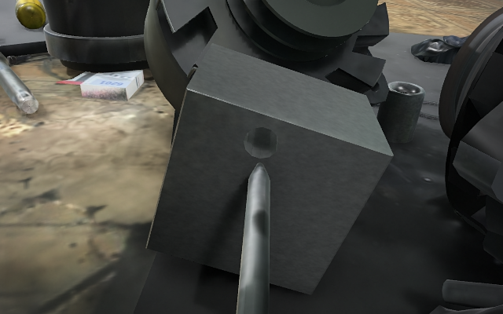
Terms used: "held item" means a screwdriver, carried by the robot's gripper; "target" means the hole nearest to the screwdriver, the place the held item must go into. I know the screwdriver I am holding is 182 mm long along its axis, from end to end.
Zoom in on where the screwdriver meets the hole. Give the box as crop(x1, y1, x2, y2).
crop(190, 100, 320, 230)
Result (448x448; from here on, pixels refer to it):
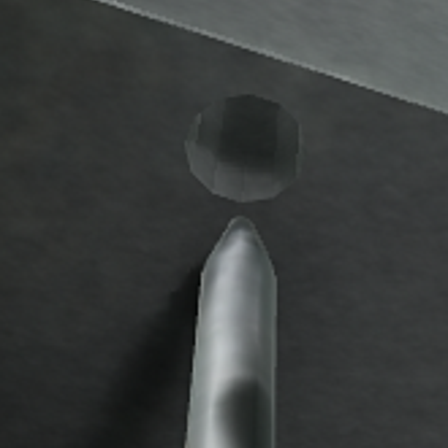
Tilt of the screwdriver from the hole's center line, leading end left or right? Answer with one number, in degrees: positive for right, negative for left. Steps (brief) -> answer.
Leading end at (241, 225)
30 mm back along its center line: (231, 434)
If it were straight, that would be at (219, 439)
The difference has a component of 10.8 px right
At about 13.81 px/mm, that's 10.8 / 13.81 = 0.8 mm
Its back end leans asin(0.8 / 30) = 2° that way, so its leading end points left
Answer: -2
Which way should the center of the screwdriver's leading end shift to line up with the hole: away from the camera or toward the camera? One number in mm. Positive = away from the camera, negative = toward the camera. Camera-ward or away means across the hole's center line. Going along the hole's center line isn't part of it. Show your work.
Leading end at (241, 225), hole at (245, 149)
Gap along the axis ≈ 5.7 mm
Pushed straight in, it lands at (244, 194)
Its miss has a component of 44.6 px away from the camera
Scale that way ≈ 9.28 px/mm
Offset = 44.6 / 9.28 = 4.8 mm
Answer: -4.8
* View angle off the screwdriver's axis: 30°
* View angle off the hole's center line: 28°
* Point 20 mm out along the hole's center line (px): (233, 266)
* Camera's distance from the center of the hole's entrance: 13.1 cm
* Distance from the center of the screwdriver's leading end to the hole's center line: 4.8 mm
